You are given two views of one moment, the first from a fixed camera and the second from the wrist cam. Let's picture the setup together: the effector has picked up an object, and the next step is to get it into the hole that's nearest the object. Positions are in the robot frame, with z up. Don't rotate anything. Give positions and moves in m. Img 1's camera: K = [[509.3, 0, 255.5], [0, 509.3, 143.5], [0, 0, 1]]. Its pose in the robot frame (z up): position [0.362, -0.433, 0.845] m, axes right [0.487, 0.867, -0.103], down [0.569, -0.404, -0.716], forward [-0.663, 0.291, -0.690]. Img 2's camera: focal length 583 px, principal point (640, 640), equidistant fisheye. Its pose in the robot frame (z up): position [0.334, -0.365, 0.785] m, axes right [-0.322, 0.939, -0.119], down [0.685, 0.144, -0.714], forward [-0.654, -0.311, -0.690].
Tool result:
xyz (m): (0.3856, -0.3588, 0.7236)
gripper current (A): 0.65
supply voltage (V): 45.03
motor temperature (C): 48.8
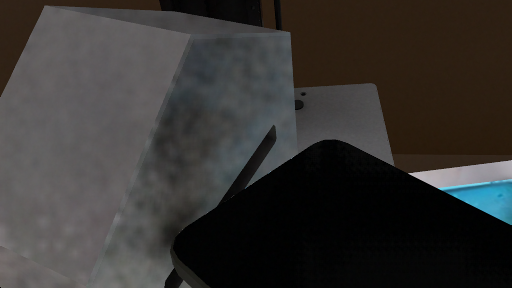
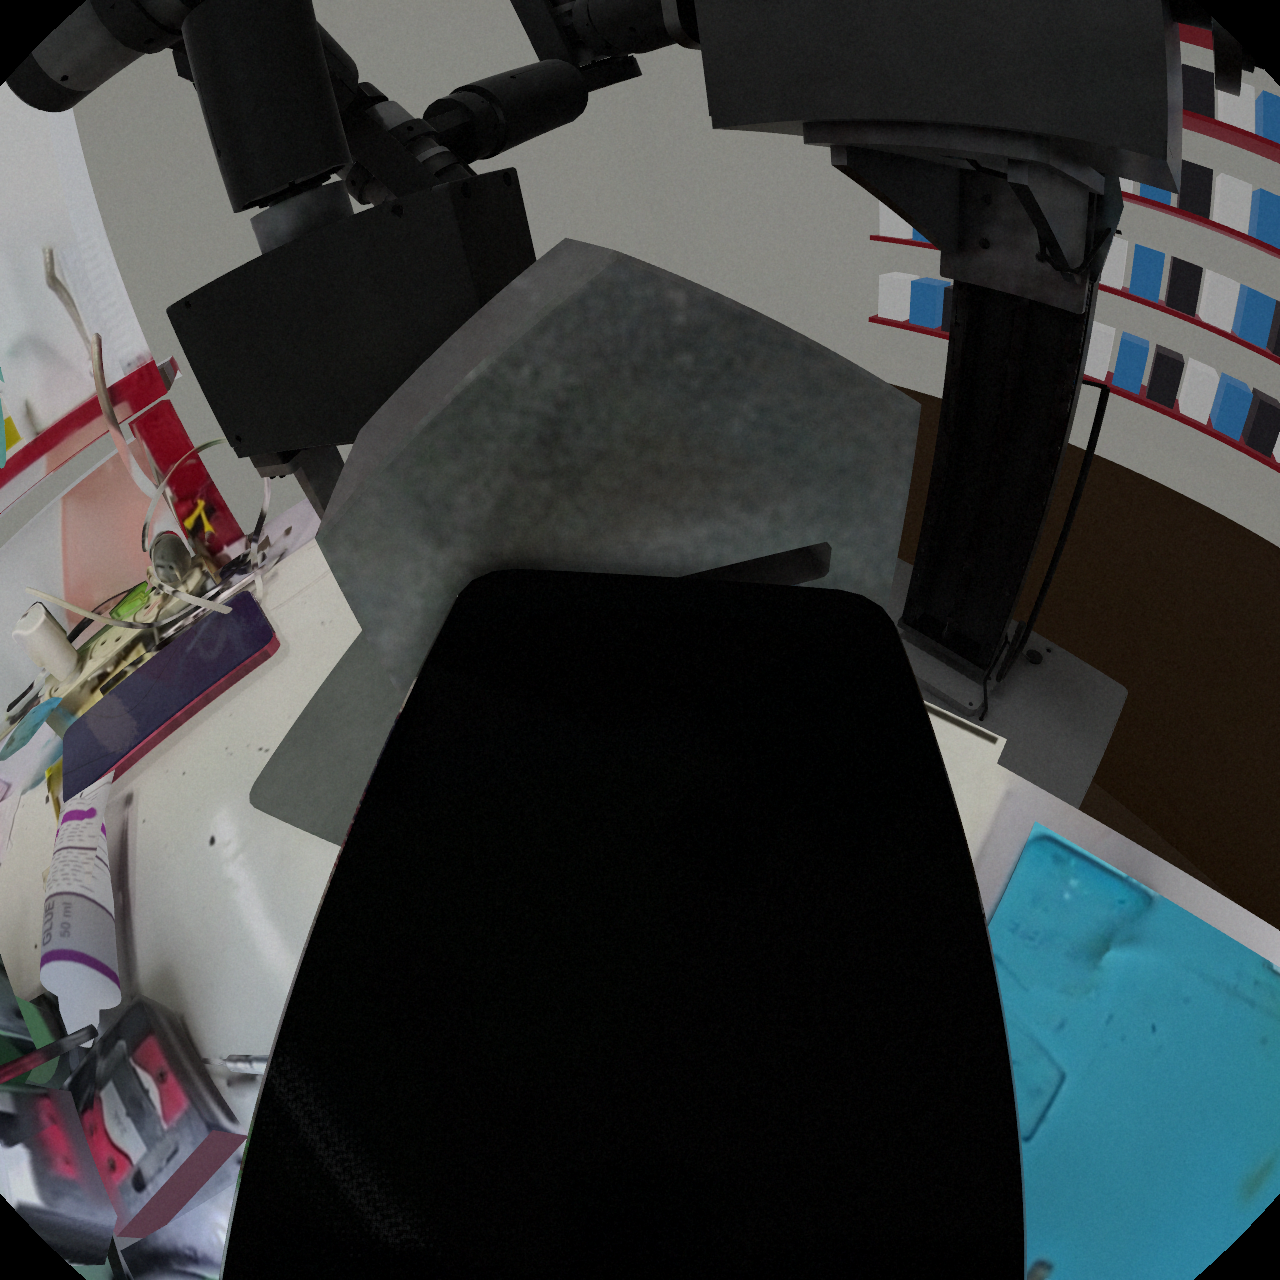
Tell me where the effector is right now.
(0.3856, -0.3588, 0.7236)

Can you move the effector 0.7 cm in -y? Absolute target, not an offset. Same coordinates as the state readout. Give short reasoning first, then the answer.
Now at (0.3856, -0.3588, 0.7236)
Move by (0.0000, -0.0070, 0.0000)
x: 0.3856 + 0.0000 = 0.3856
y: -0.3588 - 0.0070 = -0.3658
z: 0.7236 + 0.0000 = 0.7236
Final answer: (0.3856, -0.3658, 0.7236)
